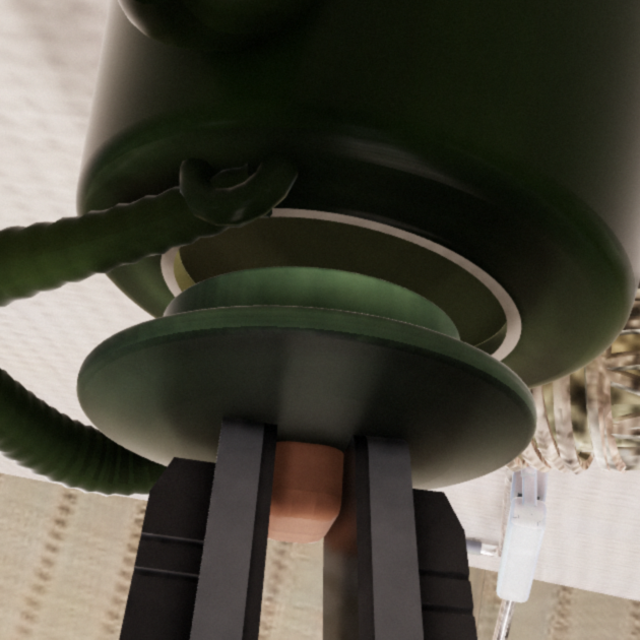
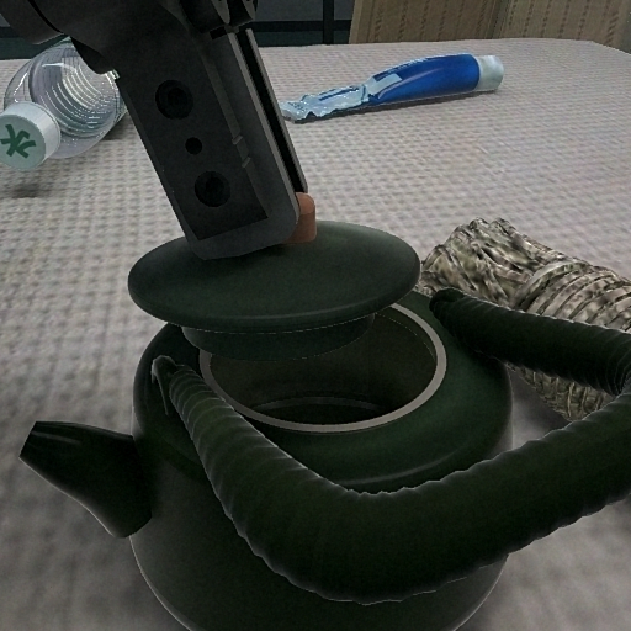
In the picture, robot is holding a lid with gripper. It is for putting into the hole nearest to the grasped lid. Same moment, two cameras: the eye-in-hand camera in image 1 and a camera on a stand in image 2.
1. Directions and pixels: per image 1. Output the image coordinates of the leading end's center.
(309, 339)
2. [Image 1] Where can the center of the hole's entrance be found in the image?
(335, 308)
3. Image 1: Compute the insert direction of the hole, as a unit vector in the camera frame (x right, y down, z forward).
[0.22, -0.87, 0.44]
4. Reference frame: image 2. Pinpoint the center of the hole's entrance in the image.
(322, 348)
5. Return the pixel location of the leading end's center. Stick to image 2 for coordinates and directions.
(278, 317)
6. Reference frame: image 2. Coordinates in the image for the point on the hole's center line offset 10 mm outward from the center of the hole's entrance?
(323, 312)
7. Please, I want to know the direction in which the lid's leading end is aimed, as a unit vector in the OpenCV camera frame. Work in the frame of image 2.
[0.04, 0.91, 0.41]
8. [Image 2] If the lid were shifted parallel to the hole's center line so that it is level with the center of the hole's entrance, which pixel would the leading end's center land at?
(279, 355)
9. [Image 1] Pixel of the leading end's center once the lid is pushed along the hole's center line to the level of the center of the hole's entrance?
(324, 277)
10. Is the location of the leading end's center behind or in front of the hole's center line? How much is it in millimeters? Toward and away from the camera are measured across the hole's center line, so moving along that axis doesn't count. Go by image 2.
In front, 2.3 mm
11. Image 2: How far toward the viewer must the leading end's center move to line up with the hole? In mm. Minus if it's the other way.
-2.3
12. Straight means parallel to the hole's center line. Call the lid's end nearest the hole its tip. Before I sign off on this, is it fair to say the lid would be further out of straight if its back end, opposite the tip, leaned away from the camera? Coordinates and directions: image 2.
Yes
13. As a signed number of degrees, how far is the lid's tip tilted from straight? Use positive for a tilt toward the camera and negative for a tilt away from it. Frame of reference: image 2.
+8°
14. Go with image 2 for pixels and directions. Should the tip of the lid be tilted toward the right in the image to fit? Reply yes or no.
no
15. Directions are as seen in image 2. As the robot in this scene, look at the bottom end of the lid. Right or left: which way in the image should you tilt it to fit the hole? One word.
left
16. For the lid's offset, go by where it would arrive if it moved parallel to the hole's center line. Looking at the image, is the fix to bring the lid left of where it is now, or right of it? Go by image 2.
The fix is to bring it right.
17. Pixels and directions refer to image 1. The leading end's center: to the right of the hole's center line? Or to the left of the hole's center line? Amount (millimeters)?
Left, 2.8 mm
